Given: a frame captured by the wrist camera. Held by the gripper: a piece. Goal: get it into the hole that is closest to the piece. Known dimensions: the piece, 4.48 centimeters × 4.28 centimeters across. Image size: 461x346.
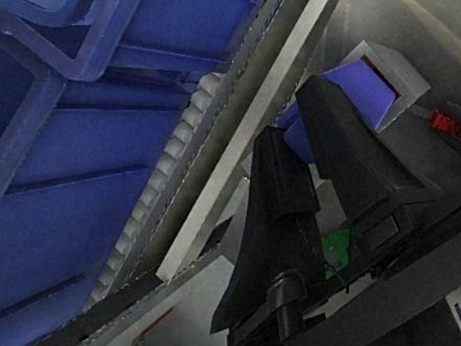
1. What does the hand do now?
Swing the piece's tail end 10° toward the top of the picture, pivoting on its leading end. Then push it straight in.
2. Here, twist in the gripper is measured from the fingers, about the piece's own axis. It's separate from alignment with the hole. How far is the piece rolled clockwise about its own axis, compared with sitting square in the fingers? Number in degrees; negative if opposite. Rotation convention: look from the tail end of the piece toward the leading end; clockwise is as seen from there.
1
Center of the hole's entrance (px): (362, 93)
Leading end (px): (359, 95)
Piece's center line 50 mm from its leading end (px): (335, 115)
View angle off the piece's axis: 23°
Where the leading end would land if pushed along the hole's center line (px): (362, 94)
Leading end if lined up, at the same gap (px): (359, 94)
